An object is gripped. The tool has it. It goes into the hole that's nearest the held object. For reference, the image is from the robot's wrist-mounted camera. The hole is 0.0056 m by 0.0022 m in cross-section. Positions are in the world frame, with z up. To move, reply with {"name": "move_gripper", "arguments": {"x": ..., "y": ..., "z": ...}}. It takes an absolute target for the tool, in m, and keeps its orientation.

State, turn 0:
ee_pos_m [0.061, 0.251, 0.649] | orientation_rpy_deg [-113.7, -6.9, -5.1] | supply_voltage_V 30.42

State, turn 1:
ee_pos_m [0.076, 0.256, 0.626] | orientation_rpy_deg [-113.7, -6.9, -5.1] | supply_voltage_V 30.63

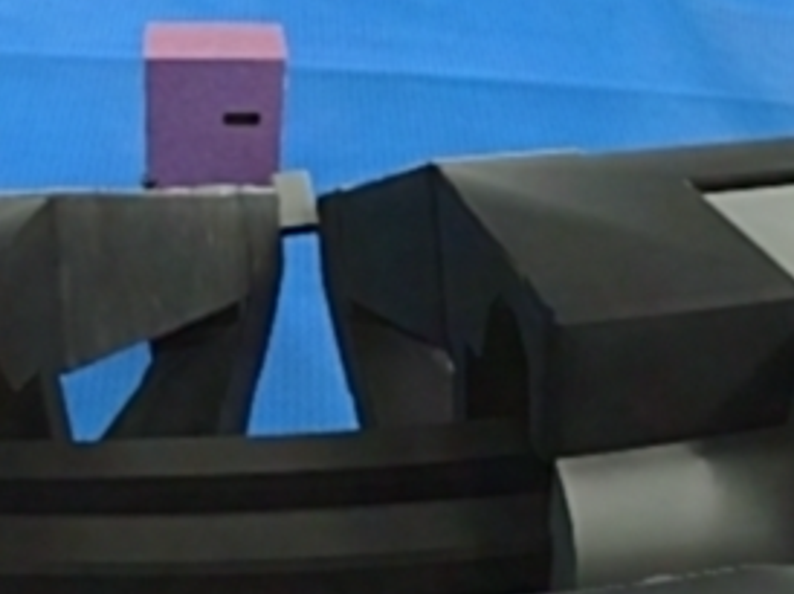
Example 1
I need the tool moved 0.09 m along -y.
{"name": "move_gripper", "arguments": {"x": 0.076, "y": 0.166, "z": 0.626}}
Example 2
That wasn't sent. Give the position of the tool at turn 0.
[0.061, 0.251, 0.649]
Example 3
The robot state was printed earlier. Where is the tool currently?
[0.076, 0.256, 0.626]
